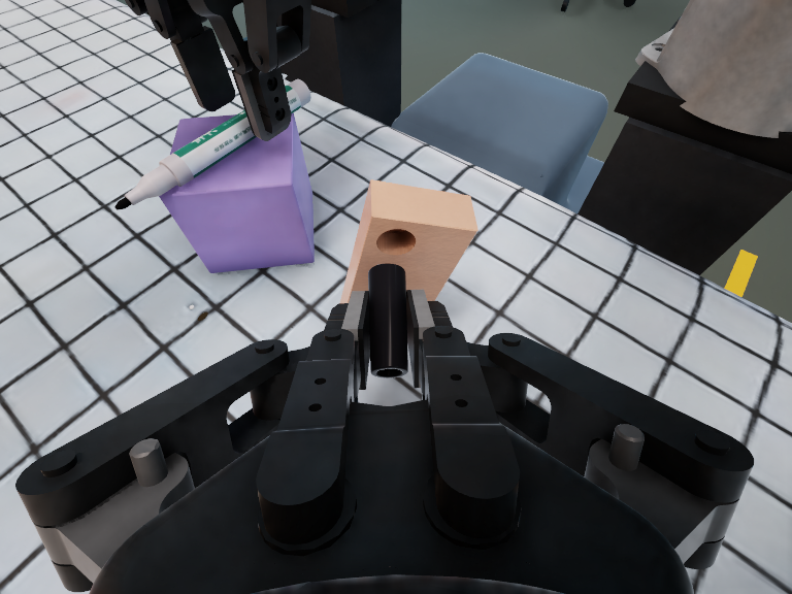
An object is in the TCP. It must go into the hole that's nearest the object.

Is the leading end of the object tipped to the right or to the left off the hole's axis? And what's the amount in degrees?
Right, 1°

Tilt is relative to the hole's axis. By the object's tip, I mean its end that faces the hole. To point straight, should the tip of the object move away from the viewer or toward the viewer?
away

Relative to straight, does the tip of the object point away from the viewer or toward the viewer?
toward

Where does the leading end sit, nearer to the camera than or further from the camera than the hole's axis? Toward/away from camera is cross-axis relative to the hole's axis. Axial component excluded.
Further

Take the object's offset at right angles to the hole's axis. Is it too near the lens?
No

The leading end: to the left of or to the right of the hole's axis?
Left

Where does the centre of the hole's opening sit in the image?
[396, 242]

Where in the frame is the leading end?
[386, 273]

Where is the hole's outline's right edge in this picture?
[415, 241]

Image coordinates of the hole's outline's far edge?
[396, 255]

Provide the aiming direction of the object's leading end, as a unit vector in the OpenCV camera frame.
[-0.03, -0.88, 0.47]

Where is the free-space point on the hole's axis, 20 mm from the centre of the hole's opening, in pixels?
[399, 282]

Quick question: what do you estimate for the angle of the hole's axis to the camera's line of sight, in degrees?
49°

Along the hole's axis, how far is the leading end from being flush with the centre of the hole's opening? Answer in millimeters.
12.0 mm

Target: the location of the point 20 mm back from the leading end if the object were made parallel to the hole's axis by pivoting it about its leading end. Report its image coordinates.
[389, 316]

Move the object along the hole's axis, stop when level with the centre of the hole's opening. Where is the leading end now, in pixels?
[385, 249]
